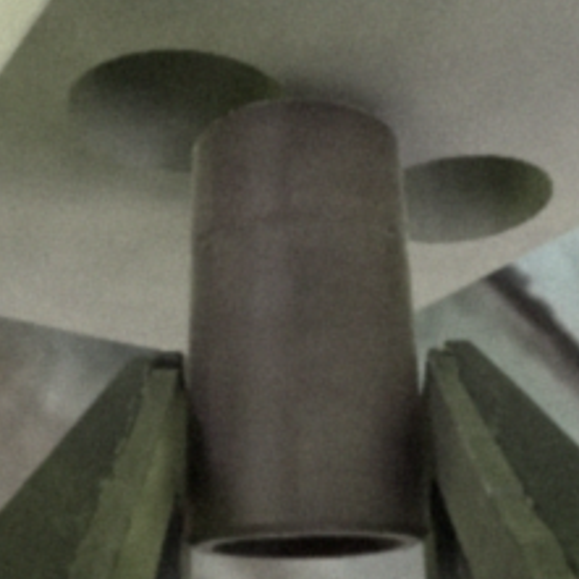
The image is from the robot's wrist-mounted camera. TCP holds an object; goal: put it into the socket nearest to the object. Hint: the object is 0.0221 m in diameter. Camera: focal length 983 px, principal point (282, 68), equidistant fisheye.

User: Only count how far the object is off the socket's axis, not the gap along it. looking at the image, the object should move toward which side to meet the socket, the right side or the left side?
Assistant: the left side

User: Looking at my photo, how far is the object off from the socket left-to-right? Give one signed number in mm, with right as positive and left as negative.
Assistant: +12 mm

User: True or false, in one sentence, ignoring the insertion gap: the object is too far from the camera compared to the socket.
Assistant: True, it is too far from the camera.

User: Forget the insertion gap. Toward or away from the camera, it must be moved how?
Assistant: Toward the camera
